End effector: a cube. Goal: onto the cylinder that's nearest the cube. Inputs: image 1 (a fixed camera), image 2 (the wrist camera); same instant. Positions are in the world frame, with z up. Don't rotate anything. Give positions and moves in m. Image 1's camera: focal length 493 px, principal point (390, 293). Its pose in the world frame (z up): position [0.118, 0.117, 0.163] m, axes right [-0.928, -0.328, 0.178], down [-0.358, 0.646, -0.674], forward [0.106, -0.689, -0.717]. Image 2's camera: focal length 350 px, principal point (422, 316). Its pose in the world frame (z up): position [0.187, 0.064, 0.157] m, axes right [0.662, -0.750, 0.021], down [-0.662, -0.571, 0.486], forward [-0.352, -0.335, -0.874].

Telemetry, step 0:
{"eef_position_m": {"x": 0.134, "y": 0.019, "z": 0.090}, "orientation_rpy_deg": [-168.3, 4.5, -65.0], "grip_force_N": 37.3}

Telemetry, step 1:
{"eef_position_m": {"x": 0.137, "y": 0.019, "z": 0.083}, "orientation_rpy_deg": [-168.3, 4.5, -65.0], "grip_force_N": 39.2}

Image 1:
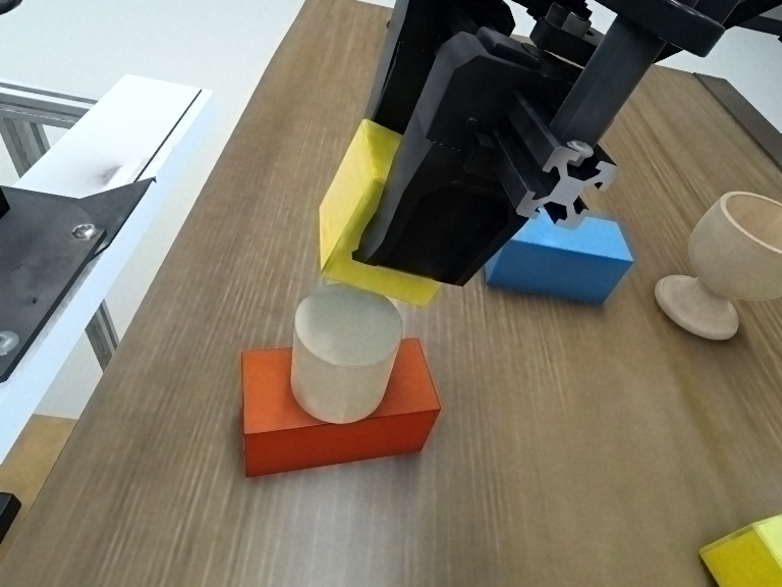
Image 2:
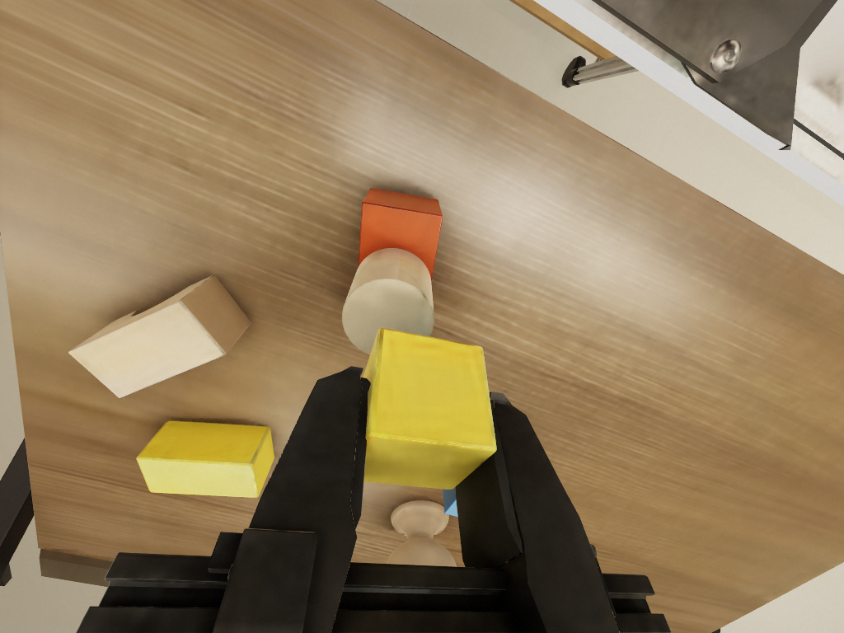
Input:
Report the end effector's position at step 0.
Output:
{"x": 0.134, "y": 0.019, "z": 0.090}
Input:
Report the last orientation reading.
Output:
[-168.3, 4.5, -65.0]
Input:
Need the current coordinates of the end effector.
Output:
{"x": 0.137, "y": 0.019, "z": 0.083}
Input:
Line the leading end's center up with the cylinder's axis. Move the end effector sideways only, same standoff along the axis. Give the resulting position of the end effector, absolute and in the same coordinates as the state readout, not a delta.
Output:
{"x": 0.136, "y": 0.031, "z": 0.083}
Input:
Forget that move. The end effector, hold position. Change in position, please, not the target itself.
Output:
{"x": 0.000, "y": 0.000, "z": 0.000}
